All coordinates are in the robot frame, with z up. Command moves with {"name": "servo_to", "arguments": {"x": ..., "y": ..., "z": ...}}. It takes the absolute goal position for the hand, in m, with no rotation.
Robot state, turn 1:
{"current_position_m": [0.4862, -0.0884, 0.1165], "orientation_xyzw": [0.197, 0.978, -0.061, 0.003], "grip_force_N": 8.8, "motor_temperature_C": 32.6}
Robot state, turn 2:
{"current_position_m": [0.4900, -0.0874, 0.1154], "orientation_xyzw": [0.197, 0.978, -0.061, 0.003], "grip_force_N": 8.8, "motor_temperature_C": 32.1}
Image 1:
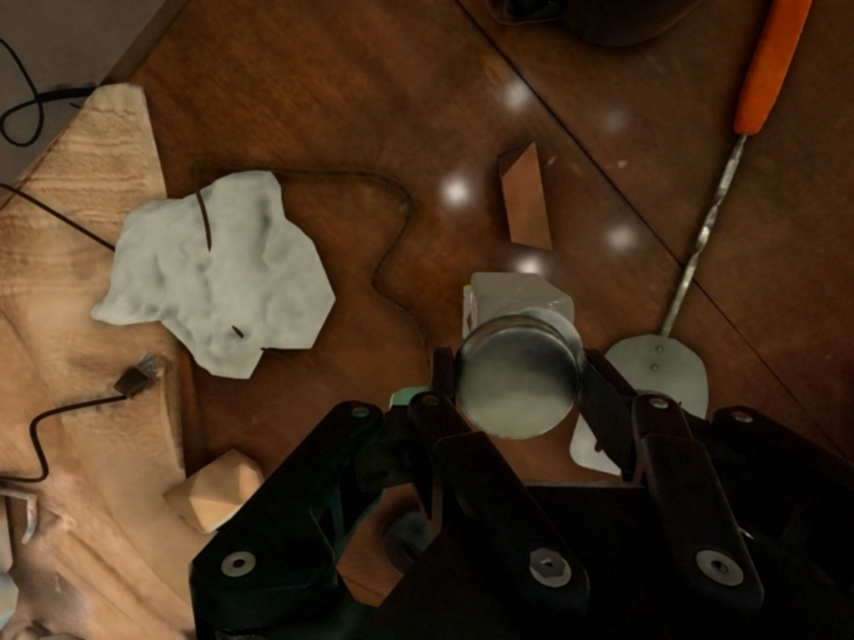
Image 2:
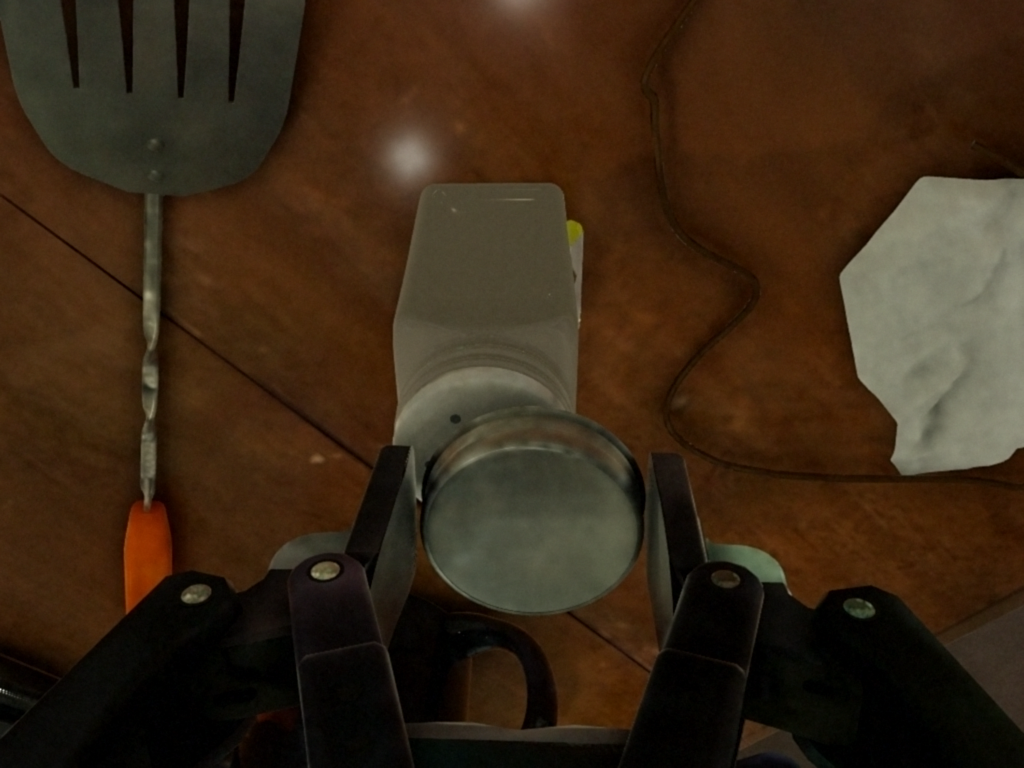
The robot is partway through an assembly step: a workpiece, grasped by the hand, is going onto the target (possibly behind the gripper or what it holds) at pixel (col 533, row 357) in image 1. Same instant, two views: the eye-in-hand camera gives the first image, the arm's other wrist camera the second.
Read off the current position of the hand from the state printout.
[0.4900, -0.0874, 0.1154]
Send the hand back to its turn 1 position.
{"name": "servo_to", "arguments": {"x": 0.4862, "y": -0.0884, "z": 0.1165}}
